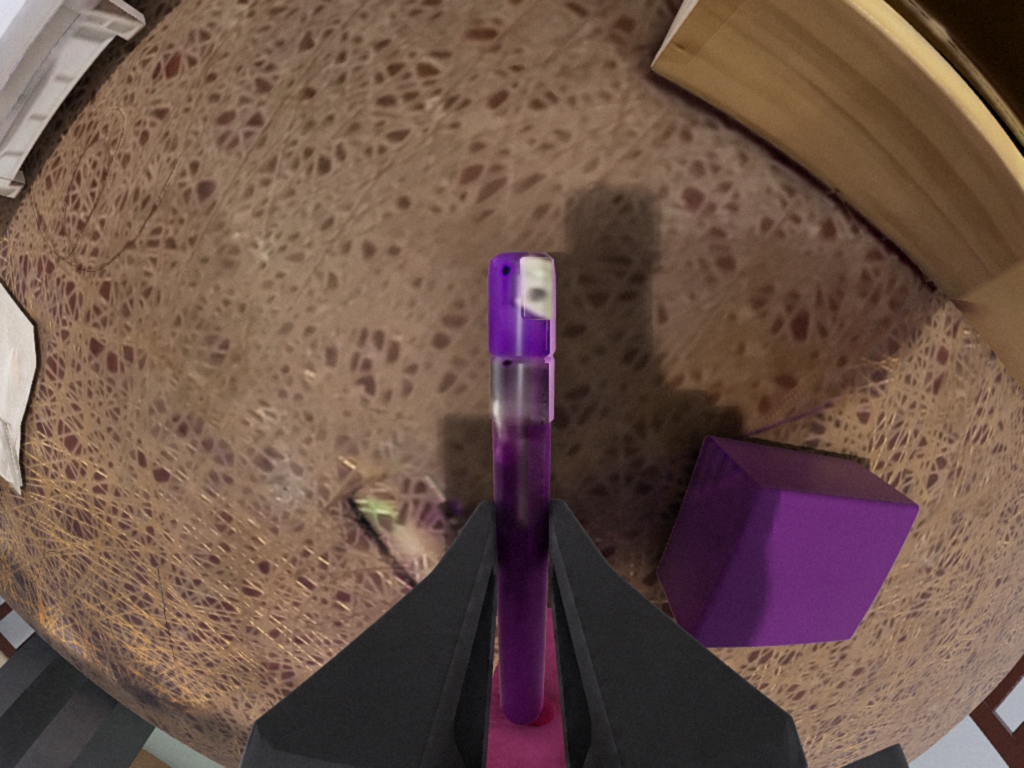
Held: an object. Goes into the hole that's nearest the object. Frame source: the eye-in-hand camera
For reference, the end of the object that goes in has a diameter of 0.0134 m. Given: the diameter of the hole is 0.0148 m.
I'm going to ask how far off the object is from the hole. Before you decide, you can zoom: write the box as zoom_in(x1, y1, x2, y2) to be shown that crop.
zoom_in(430, 570, 590, 730)
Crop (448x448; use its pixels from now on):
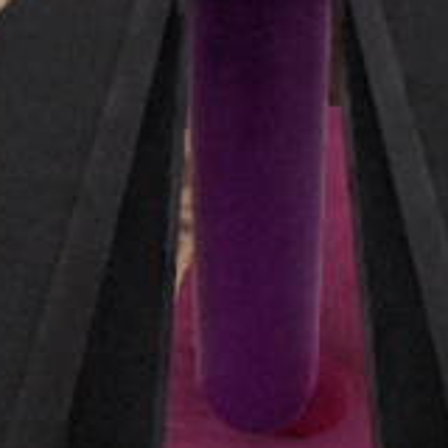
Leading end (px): (256, 398)
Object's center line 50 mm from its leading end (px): (257, 67)
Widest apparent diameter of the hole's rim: 127 px
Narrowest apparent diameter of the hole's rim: 95 px
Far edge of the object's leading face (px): (262, 361)
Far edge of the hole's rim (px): (296, 344)
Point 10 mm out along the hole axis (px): (298, 339)
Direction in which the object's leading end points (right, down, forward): [0.01, 0.98, 0.20]
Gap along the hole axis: 1.6 mm
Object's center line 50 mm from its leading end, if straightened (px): (298, 82)
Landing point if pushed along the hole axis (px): (255, 405)
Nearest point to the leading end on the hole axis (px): (291, 382)

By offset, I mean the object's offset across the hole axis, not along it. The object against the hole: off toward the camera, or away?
toward the camera

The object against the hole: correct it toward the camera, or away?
away

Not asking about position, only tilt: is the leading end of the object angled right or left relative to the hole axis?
Right

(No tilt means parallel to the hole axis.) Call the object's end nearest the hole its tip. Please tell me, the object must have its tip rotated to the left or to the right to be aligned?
To the left.

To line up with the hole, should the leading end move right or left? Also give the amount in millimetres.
Right, 3.7 mm

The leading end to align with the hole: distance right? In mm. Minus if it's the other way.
3.7

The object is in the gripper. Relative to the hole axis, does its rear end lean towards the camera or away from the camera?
Away

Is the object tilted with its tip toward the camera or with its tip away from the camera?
It's tilted 2° with its tip toward the camera.
